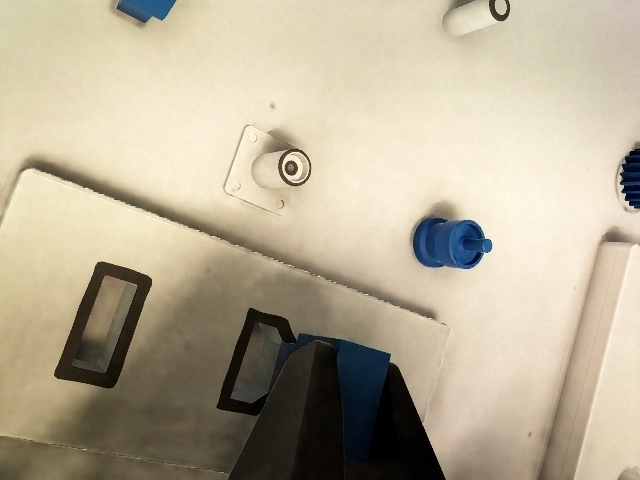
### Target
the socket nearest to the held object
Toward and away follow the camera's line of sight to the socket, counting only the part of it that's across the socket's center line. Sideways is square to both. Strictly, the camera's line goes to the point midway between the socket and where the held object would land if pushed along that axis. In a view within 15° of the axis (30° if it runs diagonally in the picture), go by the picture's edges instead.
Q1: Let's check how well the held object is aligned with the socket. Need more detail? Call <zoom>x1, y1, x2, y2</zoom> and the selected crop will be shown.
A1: <zoom>180, 260, 400, 480</zoom>
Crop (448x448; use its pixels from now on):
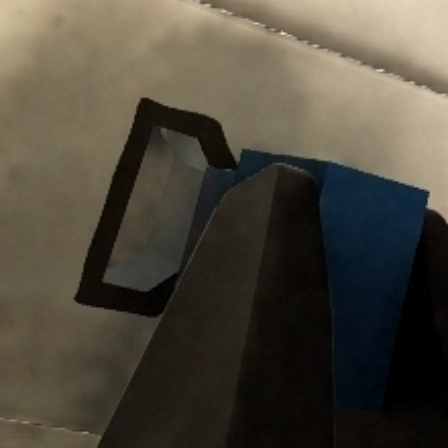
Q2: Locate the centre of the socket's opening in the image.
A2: [165, 213]
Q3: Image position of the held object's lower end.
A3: [217, 247]
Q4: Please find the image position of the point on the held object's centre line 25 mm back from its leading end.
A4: [343, 285]
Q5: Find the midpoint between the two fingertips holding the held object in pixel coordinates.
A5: [315, 197]
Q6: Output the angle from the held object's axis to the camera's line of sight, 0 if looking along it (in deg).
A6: 29.2 degrees
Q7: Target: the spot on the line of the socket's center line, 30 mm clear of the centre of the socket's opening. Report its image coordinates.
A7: [301, 281]
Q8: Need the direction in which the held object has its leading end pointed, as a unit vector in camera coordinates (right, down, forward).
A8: [-0.51, 0.06, 0.86]
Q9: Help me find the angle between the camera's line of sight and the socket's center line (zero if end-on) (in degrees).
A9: 28.7 degrees
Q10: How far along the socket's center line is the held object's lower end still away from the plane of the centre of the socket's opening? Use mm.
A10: 9.0 mm
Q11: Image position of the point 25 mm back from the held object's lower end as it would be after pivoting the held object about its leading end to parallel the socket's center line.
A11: [343, 311]
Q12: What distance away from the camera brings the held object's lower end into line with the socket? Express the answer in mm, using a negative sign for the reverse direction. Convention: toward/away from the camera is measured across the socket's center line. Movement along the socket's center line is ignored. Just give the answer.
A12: -2.9
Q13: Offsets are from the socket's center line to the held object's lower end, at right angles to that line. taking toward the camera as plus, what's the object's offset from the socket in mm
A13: -2.9 mm
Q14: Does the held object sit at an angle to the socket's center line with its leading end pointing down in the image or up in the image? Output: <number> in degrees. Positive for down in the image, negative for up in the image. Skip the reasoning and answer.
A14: 4.9
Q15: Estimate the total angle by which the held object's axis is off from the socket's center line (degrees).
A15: 5.5 degrees
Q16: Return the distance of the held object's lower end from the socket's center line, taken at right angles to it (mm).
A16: 3.0 mm
